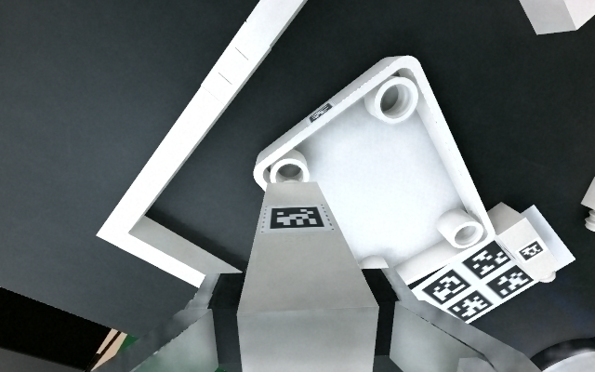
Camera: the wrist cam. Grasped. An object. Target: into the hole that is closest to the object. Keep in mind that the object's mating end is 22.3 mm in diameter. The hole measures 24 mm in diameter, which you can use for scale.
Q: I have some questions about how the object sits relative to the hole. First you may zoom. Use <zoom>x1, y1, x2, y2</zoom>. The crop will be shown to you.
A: <zoom>190, 130, 370, 310</zoom>
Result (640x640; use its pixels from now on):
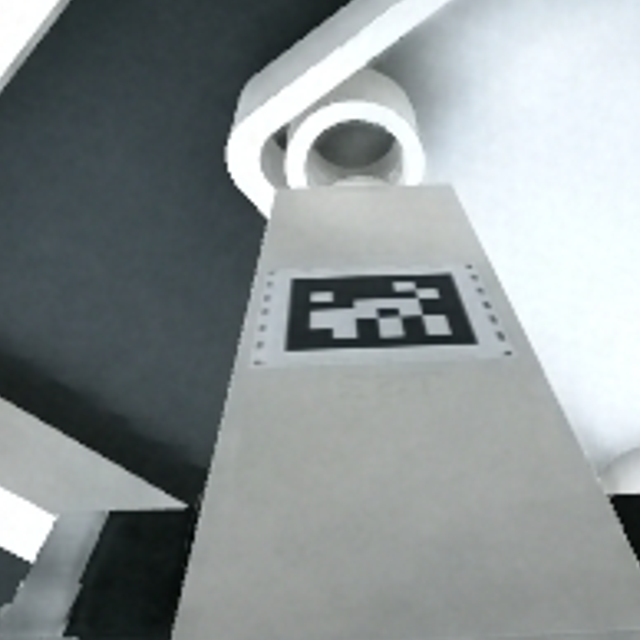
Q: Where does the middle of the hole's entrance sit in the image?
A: [356, 168]
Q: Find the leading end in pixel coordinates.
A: [360, 222]
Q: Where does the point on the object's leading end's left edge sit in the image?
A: [311, 226]
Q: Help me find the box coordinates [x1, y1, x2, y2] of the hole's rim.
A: [304, 120, 407, 214]
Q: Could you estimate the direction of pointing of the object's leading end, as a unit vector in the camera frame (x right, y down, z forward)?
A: [-0.06, -0.28, 0.96]
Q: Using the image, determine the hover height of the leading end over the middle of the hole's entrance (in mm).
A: 30.4 mm
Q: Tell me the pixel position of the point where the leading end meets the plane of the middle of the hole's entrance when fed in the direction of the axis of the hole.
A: [356, 161]
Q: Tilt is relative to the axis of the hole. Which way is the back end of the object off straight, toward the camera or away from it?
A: Toward the camera, by 9.9°.
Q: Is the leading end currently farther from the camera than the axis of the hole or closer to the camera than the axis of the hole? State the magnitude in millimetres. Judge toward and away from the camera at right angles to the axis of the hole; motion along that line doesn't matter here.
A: closer, 1.8 mm
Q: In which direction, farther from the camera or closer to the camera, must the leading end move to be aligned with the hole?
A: farther
